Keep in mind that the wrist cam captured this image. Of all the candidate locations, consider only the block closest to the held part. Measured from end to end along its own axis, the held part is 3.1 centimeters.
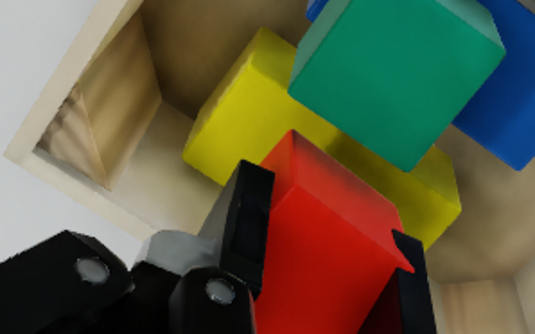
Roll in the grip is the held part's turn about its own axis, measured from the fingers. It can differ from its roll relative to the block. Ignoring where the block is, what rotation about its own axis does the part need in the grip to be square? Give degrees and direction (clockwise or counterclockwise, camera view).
12° counterclockwise

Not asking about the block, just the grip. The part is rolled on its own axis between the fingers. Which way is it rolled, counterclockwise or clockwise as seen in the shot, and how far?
Clockwise, 12°

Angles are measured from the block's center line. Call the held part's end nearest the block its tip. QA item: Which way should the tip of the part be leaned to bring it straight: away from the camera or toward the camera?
The tip should be leaned 3° toward the camera.

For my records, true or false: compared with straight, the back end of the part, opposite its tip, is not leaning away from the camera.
True

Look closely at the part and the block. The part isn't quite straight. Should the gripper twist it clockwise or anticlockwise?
anticlockwise

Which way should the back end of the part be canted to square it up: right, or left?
It should be canted left.
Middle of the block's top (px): [322, 185]
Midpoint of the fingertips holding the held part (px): [310, 235]
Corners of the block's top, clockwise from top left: [249, 62], [464, 211], [387, 295], [178, 159]
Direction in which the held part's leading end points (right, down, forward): [-0.07, -0.40, 0.91]
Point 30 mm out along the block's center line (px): [316, 251]
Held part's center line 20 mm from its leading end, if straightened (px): [296, 262]
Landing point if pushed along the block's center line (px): [307, 178]
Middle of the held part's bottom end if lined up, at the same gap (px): [319, 222]
